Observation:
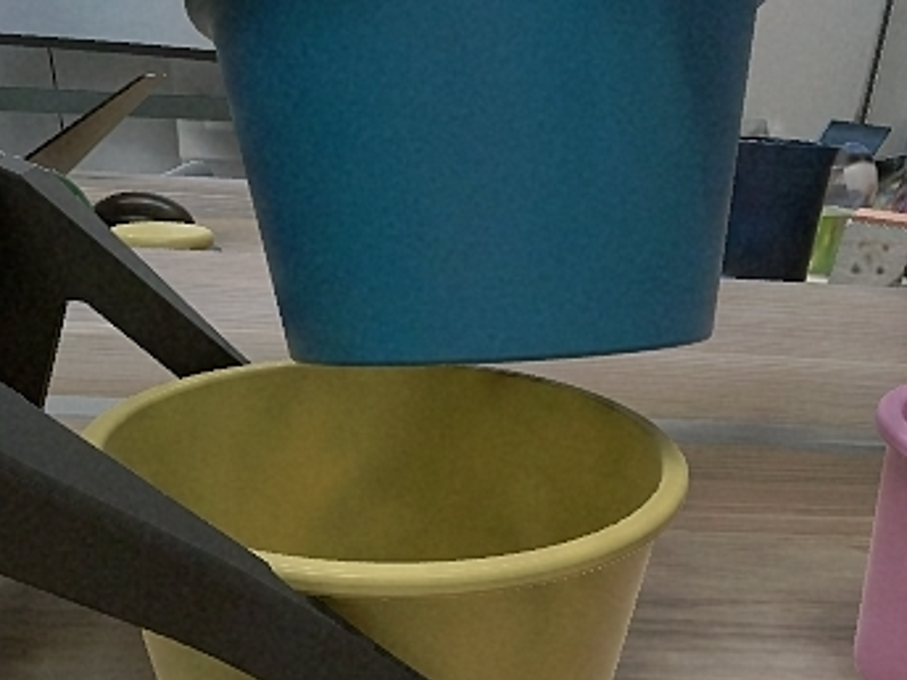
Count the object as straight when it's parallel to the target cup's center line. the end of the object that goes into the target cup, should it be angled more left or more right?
left

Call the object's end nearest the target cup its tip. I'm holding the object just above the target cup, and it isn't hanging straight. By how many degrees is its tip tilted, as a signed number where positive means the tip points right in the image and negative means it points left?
6°

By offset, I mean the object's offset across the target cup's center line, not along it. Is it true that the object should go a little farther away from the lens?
No

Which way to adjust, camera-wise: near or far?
Near.

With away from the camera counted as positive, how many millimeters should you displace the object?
-14.0 mm

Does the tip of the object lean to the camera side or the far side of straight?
It leans to the camera side, by 11°.

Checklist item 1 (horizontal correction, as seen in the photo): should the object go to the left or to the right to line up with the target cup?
Left

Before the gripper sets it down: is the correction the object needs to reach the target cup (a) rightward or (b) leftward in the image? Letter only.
b

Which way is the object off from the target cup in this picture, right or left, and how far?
Right, 16.8 mm
